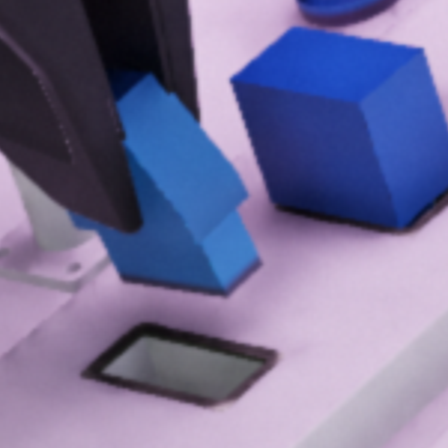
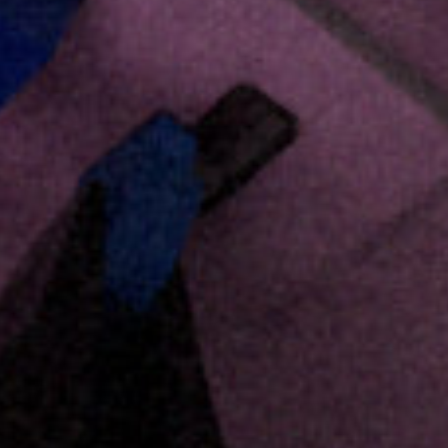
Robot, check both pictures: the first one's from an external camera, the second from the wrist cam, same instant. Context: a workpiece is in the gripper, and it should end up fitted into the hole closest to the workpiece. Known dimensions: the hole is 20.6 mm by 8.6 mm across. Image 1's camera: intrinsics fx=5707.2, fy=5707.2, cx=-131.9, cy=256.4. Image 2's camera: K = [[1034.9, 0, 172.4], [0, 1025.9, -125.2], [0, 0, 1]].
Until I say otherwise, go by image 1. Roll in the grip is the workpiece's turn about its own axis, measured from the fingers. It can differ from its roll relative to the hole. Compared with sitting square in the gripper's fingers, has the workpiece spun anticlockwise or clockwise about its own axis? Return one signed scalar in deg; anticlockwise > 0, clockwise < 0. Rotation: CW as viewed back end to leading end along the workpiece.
-1
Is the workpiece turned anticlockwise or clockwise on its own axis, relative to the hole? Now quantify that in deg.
clockwise, 2°
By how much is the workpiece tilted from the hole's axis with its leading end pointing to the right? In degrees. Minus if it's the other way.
6
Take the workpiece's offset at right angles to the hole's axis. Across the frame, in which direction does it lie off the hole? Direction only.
right
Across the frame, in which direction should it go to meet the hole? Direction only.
left
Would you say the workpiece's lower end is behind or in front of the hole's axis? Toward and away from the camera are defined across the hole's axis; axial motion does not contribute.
behind
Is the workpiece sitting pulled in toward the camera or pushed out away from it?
Pushed out away from the camera, 10.2 mm.
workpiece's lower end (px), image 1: (192, 273)
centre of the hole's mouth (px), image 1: (181, 365)
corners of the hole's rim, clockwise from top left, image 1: (93, 371), (141, 330), (269, 359), (221, 401)
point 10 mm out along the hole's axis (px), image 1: (155, 293)
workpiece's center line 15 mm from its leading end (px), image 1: (139, 168)
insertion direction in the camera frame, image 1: [0.32, 0.82, 0.47]
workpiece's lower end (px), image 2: (139, 153)
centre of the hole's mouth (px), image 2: (222, 151)
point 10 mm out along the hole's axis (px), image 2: (213, 198)
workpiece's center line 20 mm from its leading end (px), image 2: (106, 271)
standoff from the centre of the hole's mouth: 0.52 cm
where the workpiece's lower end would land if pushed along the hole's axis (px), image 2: (146, 130)
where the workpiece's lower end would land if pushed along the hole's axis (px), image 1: (205, 310)
